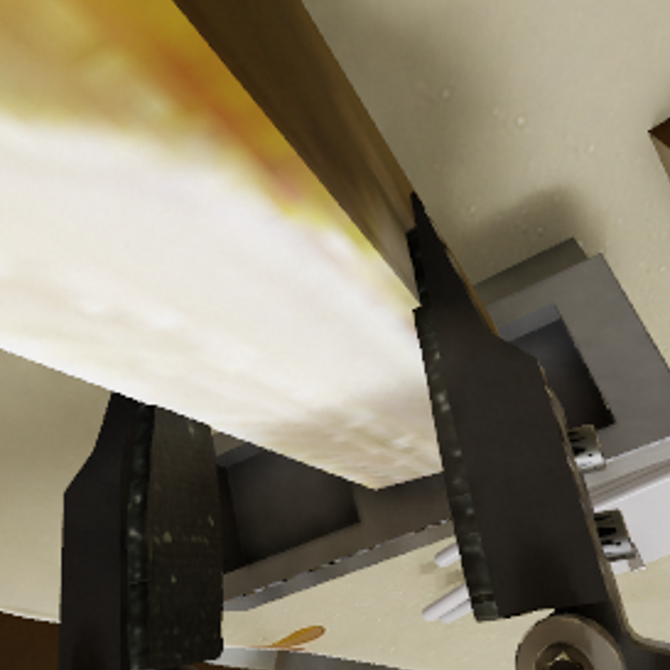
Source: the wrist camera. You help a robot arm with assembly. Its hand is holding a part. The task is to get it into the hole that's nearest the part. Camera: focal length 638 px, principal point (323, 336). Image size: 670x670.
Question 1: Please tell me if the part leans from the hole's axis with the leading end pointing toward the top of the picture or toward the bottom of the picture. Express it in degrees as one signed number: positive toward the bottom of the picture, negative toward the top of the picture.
-1
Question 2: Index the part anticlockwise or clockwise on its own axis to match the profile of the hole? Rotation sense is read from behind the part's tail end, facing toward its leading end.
anticlockwise
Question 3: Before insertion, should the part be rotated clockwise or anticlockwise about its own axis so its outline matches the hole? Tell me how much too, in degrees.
6 degrees anticlockwise
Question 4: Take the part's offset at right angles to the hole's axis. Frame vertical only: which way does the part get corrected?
Toward the top
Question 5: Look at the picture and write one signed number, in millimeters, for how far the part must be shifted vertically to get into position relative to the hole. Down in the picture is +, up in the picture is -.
-2.7 mm
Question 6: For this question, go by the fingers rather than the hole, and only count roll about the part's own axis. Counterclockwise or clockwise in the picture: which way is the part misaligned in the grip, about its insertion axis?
counterclockwise
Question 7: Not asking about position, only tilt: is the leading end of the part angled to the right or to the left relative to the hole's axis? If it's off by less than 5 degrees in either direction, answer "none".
none
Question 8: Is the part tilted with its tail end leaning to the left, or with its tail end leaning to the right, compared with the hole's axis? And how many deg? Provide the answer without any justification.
1 degree right
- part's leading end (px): (436, 409)
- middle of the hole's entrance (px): (498, 395)
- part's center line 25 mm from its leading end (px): (408, 385)
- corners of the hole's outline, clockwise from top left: (400, 372), (554, 302), (616, 423), (442, 490)
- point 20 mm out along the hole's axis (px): (480, 374)
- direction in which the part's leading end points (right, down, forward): [0.44, 0.34, 0.83]
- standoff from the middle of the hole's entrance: 3.8 mm
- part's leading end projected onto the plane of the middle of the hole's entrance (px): (440, 412)
